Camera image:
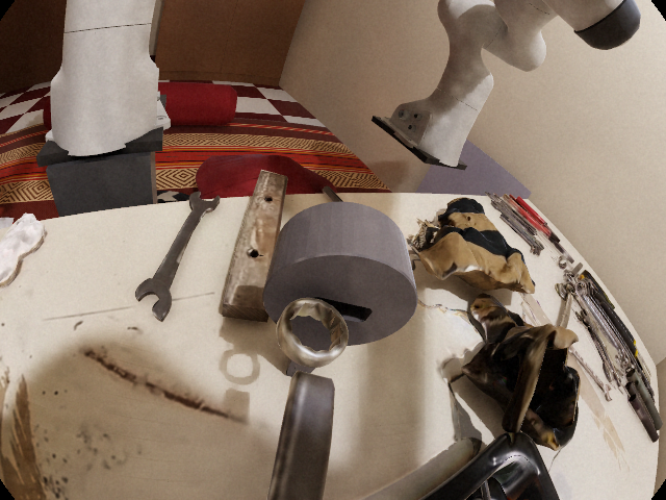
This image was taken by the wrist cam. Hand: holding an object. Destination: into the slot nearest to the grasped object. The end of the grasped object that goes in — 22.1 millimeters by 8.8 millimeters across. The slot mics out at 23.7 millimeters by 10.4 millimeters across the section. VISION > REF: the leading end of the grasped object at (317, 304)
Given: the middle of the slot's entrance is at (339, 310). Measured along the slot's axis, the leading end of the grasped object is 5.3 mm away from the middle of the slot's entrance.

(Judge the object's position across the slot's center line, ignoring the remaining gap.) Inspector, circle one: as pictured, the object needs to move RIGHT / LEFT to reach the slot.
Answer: Right

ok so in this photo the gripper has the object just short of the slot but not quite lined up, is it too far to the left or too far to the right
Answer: too far to the left

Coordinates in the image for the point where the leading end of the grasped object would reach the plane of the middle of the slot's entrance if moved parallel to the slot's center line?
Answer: (318, 292)

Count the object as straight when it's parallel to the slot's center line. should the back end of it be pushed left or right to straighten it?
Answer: right

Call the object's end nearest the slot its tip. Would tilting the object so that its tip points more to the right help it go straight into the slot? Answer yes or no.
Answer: no

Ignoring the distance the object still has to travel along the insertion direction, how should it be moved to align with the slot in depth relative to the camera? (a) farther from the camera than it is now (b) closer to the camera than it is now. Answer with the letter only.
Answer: a

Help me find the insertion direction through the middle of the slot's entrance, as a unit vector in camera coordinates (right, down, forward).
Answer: [0.03, -0.68, 0.73]

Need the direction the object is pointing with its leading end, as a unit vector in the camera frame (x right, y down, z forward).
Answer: [0.12, -0.67, 0.73]

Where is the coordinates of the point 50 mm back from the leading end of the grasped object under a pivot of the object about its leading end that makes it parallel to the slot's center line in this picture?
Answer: (305, 460)

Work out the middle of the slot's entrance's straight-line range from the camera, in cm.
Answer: 10.5 cm

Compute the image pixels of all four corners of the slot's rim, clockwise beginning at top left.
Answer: (313, 295), (374, 309), (363, 323), (306, 311)

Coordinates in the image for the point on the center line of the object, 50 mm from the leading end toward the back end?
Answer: (288, 458)
